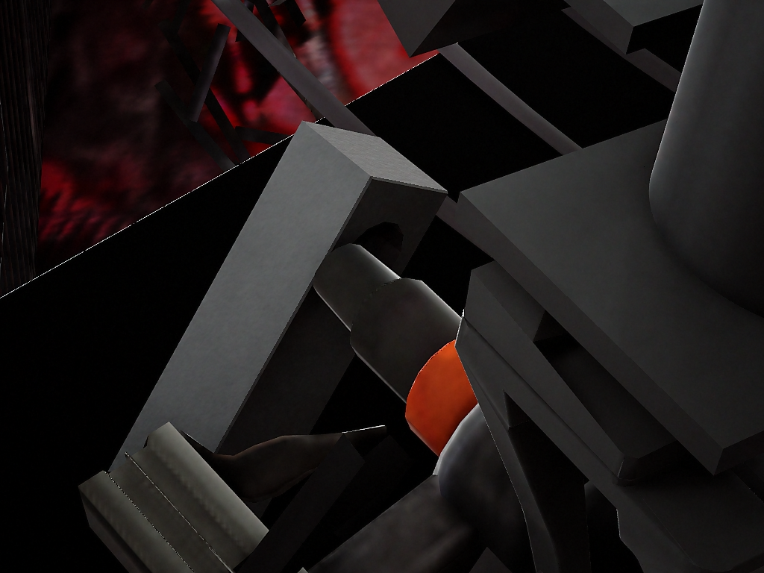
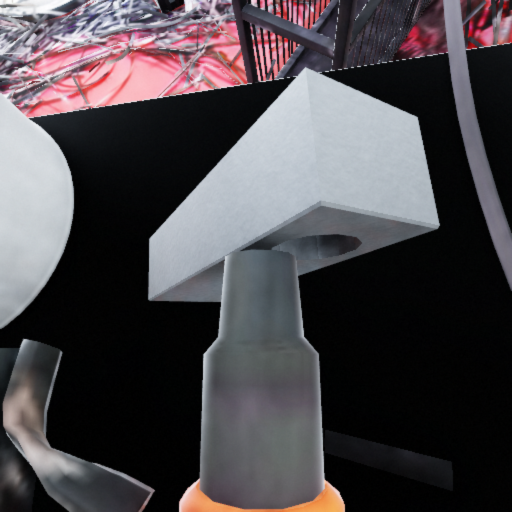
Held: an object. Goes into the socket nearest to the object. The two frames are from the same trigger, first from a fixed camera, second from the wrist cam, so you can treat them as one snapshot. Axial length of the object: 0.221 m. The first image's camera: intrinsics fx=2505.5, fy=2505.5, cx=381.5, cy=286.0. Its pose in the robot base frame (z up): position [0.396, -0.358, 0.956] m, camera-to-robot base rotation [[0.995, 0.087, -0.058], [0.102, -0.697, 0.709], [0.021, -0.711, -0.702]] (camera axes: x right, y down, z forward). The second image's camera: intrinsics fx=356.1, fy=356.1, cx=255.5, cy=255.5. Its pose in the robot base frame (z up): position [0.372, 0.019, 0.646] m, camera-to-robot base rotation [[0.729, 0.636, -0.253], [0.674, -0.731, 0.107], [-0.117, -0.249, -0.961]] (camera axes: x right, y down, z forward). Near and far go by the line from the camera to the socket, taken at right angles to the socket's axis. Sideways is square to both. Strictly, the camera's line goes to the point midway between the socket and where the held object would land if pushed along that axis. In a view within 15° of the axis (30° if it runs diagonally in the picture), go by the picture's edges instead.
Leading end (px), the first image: [339, 269]
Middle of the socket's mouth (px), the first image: [370, 257]
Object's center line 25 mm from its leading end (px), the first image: [409, 337]
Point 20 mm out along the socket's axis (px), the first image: [430, 307]
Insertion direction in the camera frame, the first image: [-0.65, -0.54, 0.53]
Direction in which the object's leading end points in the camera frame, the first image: [-0.60, -0.57, 0.56]
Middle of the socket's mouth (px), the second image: [315, 248]
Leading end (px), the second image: [260, 258]
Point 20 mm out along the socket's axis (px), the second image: [325, 347]
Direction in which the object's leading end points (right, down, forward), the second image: [0.00, -0.97, 0.25]
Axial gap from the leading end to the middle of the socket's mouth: 2.4 mm
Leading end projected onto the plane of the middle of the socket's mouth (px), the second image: [259, 247]
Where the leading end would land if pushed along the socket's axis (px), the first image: [332, 263]

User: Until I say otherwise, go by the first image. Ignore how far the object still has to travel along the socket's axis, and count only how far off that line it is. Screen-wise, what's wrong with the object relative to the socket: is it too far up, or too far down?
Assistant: It's too far down on the screen.

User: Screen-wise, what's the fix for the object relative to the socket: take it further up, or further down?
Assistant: Take it further up on the screen.

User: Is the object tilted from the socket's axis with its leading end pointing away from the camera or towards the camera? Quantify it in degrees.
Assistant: 1.7° away

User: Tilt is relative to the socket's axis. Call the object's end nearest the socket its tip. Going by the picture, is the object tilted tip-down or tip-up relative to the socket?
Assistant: tip-up

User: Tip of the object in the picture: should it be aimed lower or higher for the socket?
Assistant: lower

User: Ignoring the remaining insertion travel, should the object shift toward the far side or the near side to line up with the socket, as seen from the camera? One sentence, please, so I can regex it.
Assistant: It should shift toward the far side.
